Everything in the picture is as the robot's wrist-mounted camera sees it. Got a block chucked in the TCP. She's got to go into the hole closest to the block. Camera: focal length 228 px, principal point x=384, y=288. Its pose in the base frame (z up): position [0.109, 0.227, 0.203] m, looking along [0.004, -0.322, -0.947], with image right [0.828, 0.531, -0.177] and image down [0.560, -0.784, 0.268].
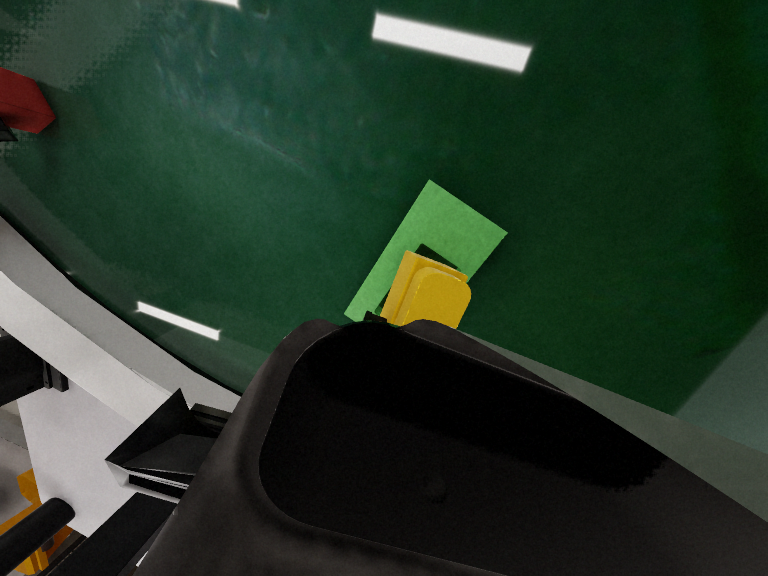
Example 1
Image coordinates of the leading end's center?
x=409, y=298
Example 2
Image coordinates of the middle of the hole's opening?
x=415, y=292
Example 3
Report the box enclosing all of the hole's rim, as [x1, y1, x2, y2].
[373, 242, 462, 336]
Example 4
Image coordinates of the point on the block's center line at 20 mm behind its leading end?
x=414, y=307
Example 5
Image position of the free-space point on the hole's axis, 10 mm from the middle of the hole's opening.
x=414, y=296
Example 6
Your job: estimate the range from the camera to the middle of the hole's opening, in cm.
18.0 cm
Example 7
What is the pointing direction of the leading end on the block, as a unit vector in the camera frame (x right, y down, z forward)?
[-0.06, -0.26, 0.96]
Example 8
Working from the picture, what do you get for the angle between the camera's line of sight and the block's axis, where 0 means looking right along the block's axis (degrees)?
20
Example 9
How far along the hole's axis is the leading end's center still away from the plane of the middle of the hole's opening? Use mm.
Hard to tell from this far: about 10 to 29 mm. A closer look would settle it.
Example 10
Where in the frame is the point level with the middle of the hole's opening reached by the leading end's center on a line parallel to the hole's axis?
x=410, y=292
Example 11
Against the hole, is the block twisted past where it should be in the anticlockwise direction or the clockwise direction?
anticlockwise
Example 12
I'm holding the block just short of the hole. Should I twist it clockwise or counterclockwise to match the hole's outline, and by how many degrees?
Clockwise, 12 degrees.
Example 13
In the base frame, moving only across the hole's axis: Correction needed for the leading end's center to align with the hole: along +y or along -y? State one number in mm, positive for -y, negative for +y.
-2.4
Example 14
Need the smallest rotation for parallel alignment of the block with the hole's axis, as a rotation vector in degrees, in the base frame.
[8, -11, 0]
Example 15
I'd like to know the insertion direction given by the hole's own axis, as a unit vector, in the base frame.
[0.00, 0.00, -1.00]
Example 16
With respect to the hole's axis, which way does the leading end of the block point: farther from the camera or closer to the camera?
farther
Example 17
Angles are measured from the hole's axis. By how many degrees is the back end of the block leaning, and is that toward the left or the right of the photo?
13°, toward the right.
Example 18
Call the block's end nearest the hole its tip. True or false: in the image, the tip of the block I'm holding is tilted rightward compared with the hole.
False
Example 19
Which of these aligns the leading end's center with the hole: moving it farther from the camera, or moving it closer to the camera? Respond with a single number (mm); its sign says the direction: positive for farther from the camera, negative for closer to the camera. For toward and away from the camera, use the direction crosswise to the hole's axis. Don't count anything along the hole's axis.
-1.2
